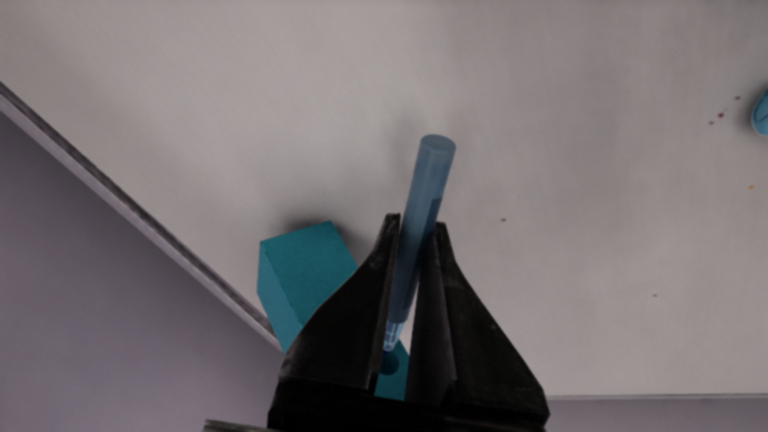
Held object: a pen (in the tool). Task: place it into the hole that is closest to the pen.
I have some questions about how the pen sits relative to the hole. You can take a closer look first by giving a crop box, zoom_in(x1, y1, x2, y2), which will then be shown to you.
zoom_in(320, 290, 450, 420)
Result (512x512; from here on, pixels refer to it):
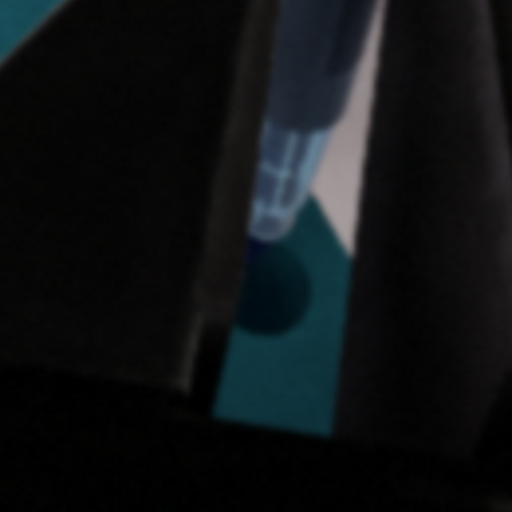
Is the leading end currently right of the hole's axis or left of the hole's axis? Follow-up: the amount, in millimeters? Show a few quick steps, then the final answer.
Leading end at [256, 253], hole at [263, 286]
Gap along the axis ≈ 7.3 mm
Pushed straight in, it lands at [241, 277]
Its miss has a component of 22.1 px left
Scale that way ≈ 8.39 px/mm
Offset = 22.1 / 8.39 = 2.6 mm
=> 2.6 mm left
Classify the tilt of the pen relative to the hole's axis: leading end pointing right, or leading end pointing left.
right
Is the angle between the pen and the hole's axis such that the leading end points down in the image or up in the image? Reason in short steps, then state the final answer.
Leading end at [256, 253]
30 mm back along its center line: [301, 72]
If it were straight, that would be at [328, 141]
The difference has a component of 71.5 px up in the image
At about 8.99 px/mm, that's 71.5 / 8.99 = 8.0 mm
Its rear end leans asin(8.0 / 30) = 15° that way, so its leading end points down in the image
=> down
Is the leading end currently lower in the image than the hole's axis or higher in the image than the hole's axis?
higher
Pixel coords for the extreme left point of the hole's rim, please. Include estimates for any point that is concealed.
[214, 282]
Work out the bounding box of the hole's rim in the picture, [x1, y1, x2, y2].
[214, 238, 311, 336]
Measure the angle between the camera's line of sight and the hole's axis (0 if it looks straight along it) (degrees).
25
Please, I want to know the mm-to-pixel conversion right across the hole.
8.4
